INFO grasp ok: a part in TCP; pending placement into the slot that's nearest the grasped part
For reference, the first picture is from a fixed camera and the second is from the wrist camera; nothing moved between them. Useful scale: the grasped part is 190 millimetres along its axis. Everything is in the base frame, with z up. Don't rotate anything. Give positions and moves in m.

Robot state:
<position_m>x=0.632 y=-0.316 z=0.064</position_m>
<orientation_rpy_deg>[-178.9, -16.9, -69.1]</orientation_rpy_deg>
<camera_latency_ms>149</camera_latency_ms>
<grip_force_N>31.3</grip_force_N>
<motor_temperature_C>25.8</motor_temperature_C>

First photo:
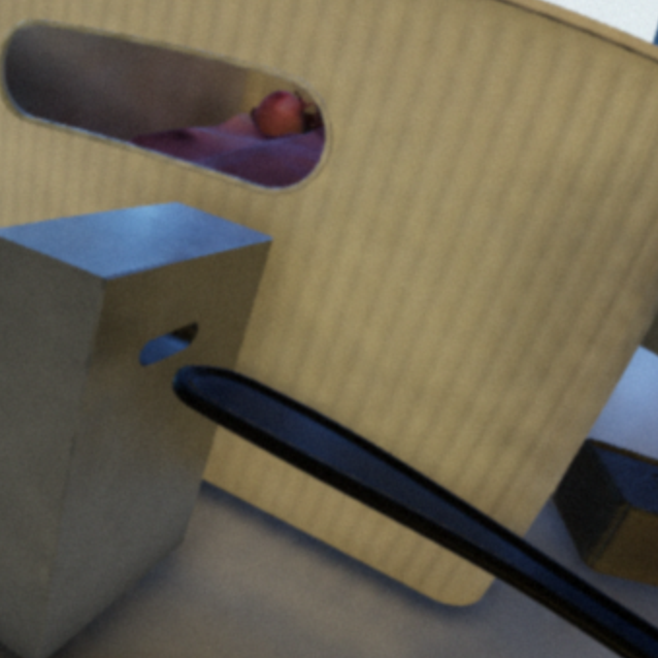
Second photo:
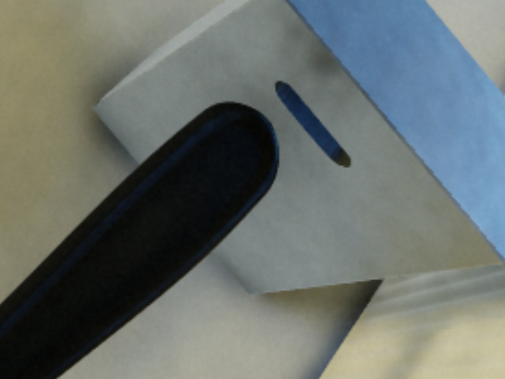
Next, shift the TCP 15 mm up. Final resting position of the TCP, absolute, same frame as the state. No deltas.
x=0.632 y=-0.316 z=0.079
